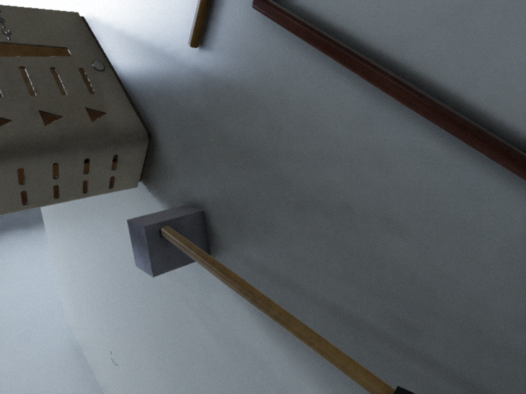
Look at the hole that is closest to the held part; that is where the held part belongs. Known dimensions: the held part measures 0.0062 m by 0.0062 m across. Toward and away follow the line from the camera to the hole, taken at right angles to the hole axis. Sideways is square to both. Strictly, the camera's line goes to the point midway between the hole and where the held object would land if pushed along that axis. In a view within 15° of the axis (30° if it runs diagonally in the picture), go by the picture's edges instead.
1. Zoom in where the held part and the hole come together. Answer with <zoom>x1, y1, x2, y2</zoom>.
<zoom>140, 180, 240, 280</zoom>
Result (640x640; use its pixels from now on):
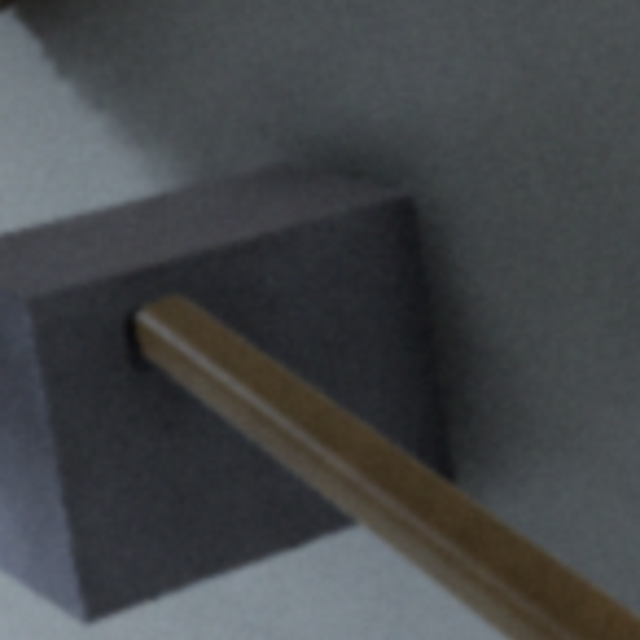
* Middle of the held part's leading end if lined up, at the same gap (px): (208, 354)
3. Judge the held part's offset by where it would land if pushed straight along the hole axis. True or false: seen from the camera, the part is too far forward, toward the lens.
True
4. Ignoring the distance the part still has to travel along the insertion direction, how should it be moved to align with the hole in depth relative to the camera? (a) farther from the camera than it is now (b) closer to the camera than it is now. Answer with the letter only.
a
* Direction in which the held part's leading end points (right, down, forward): [-0.56, -0.18, 0.81]
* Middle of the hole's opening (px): (159, 335)
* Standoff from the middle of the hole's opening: 12.5 mm
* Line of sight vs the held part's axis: 25°
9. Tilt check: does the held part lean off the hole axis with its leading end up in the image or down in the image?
Up
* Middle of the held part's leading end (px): (163, 325)
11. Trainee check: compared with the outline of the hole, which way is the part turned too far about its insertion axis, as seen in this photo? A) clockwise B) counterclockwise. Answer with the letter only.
B
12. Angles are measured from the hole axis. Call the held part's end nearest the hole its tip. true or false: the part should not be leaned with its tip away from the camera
true
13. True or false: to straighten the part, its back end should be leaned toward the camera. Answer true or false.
false
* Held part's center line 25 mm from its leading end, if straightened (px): (270, 365)
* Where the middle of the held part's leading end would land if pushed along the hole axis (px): (115, 307)
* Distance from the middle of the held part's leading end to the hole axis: 6.4 mm
